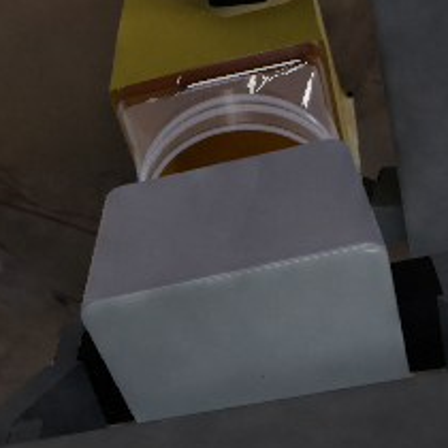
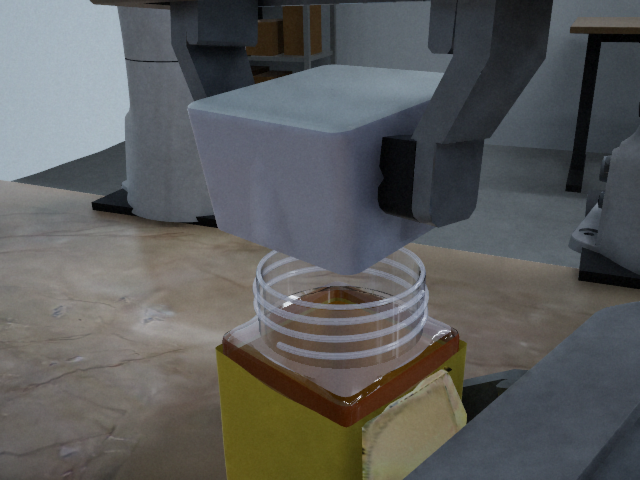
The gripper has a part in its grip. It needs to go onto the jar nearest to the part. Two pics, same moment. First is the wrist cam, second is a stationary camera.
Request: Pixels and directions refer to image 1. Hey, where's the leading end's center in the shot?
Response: (251, 252)

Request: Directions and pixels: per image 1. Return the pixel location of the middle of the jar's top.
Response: (245, 215)

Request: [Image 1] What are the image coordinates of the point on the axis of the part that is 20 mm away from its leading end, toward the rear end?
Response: (257, 319)

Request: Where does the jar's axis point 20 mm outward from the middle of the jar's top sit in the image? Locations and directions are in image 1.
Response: (250, 268)

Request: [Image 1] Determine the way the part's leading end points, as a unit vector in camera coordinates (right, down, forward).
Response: [-0.07, -0.64, 0.76]

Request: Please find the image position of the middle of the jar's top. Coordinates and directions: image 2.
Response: (340, 266)

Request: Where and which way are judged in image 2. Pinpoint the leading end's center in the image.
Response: (342, 215)

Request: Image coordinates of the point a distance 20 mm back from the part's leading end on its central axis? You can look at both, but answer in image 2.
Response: (336, 145)

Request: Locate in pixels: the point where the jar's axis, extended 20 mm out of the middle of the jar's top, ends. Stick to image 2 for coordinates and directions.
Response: (339, 199)

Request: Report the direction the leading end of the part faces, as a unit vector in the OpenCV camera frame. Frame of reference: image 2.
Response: [0.09, 0.90, 0.42]

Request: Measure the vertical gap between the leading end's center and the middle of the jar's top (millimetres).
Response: 15.2

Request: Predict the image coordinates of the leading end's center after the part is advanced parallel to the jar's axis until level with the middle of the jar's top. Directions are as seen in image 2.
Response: (342, 266)

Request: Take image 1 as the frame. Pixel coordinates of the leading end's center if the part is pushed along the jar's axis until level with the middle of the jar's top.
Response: (247, 213)

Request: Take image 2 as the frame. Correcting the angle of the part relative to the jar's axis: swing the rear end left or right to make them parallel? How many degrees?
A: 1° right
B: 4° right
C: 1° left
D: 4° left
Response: B

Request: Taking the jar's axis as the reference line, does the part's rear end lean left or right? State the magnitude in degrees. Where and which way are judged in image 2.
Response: 4° left

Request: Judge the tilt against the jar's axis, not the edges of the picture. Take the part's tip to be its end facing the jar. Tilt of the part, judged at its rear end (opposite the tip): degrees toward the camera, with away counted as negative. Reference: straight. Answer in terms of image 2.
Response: 3°

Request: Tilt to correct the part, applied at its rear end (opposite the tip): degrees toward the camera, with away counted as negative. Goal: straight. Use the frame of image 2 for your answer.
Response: -3°
